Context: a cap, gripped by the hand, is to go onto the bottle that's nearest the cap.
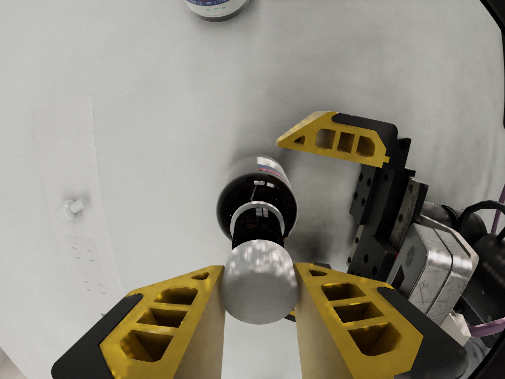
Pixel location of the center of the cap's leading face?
[259, 268]

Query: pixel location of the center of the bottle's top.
[257, 247]

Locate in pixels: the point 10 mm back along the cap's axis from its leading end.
[259, 283]

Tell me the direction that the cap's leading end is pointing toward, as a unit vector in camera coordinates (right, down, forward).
[0.01, -0.27, 0.96]

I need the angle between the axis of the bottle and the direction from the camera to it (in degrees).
32

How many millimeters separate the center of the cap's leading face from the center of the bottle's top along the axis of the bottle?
12.1 mm

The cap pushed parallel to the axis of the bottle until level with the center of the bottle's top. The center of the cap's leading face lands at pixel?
[258, 252]

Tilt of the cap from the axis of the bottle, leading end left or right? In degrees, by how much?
0°

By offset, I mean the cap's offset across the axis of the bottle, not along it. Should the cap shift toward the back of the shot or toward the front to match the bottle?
Toward the front

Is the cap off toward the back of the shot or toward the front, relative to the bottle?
Toward the back

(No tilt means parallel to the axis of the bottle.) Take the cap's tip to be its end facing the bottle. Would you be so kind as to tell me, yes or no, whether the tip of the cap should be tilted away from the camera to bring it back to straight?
No

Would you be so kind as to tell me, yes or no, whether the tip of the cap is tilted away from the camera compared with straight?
Yes
